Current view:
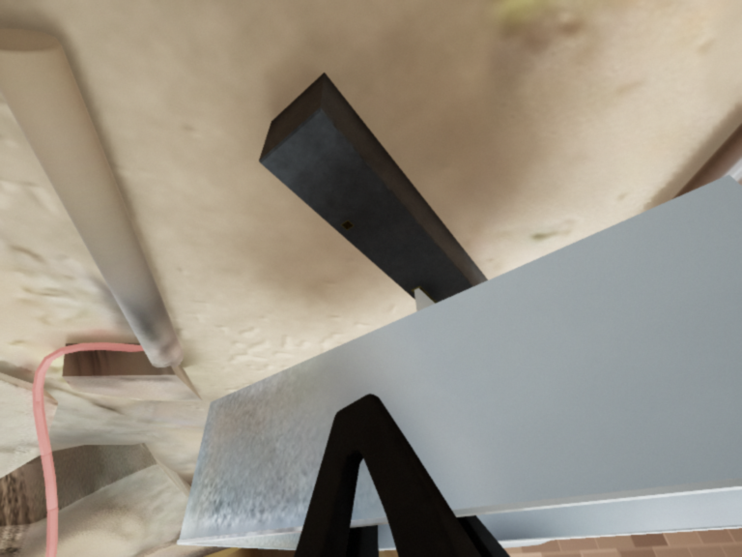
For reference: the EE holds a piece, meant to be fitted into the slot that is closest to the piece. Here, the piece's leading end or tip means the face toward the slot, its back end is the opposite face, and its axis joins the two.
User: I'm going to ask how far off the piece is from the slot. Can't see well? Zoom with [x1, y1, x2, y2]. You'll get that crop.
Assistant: [310, 250, 560, 500]
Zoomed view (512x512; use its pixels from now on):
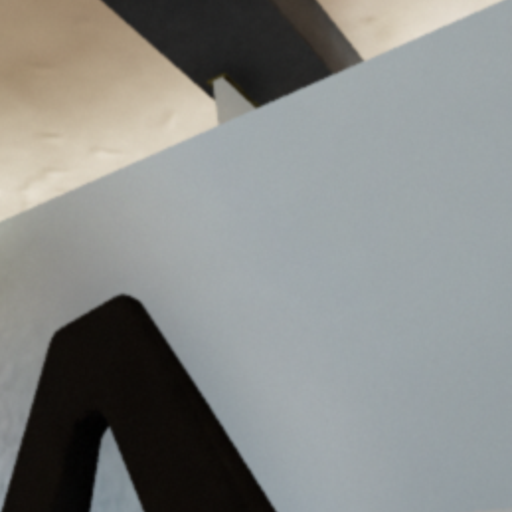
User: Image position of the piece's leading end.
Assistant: (243, 103)
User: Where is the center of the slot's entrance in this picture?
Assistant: (245, 105)
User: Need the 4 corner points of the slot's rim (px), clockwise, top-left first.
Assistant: (210, 84), (226, 75), (278, 124), (262, 131)
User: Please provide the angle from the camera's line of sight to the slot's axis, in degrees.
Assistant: 54
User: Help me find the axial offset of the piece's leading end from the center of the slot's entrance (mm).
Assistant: 2.3
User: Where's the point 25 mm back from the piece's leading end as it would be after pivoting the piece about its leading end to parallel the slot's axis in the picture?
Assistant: (261, 193)
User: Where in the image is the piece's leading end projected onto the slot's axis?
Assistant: (247, 112)
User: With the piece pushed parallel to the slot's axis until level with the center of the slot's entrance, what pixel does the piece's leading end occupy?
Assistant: (242, 95)
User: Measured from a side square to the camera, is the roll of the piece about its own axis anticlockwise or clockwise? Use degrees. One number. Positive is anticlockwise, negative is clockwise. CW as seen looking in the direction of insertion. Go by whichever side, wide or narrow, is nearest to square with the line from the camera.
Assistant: 25
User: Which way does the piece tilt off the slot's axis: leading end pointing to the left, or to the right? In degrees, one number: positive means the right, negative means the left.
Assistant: 1
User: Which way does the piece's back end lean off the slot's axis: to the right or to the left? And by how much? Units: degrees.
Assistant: 1° left
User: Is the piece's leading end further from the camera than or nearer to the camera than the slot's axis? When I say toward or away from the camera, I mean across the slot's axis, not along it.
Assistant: Nearer
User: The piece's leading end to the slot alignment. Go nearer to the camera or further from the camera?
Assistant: Further
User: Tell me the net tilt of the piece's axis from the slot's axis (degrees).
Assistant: 1
